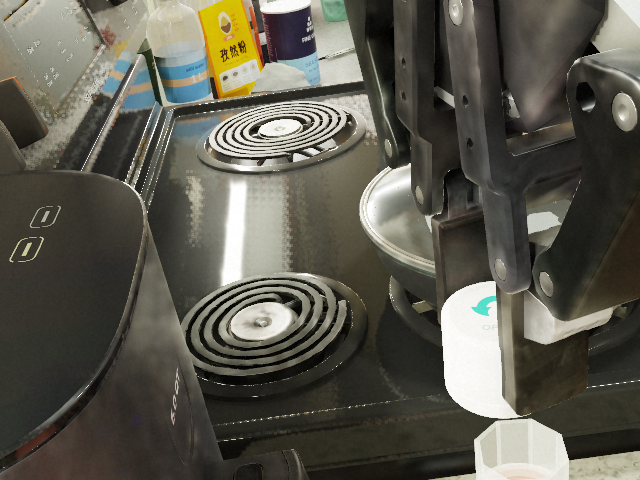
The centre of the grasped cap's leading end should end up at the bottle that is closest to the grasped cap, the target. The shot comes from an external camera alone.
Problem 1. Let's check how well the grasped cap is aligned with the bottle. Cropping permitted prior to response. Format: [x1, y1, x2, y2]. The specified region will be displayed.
[420, 270, 630, 480]
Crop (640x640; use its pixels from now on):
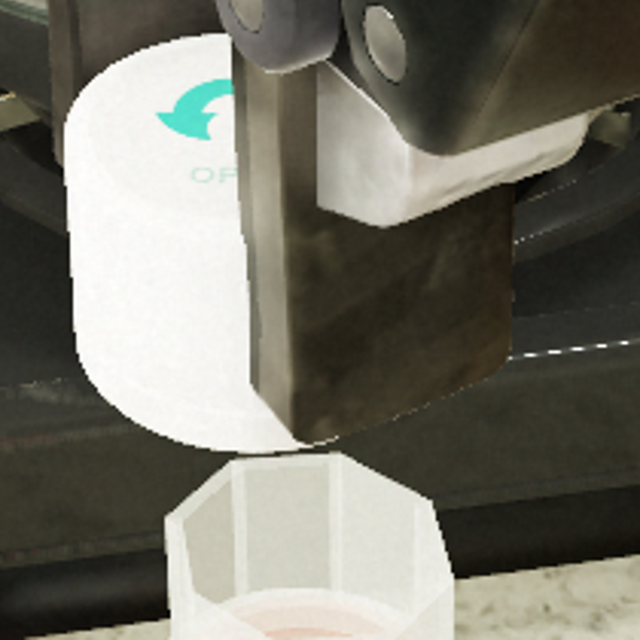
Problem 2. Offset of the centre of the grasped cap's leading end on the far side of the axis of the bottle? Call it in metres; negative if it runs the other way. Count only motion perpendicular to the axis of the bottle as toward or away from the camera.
0.0115
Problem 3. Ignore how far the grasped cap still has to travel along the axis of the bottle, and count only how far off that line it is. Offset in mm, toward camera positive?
-11.5 mm
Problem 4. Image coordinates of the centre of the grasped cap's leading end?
[245, 334]
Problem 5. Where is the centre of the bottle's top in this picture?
[306, 547]
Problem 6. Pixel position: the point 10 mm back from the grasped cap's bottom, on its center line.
[242, 246]
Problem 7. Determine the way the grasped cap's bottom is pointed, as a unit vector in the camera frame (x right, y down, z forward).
[0.14, 0.86, 0.50]
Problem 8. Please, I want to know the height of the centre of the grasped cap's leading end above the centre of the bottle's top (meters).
0.0144 m
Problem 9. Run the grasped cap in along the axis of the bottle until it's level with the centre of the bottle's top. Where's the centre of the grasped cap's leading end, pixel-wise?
[249, 455]
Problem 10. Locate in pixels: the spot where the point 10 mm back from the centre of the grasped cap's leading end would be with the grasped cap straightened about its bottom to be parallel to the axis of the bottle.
[243, 245]
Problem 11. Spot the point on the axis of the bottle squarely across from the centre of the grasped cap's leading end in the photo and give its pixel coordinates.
[304, 423]
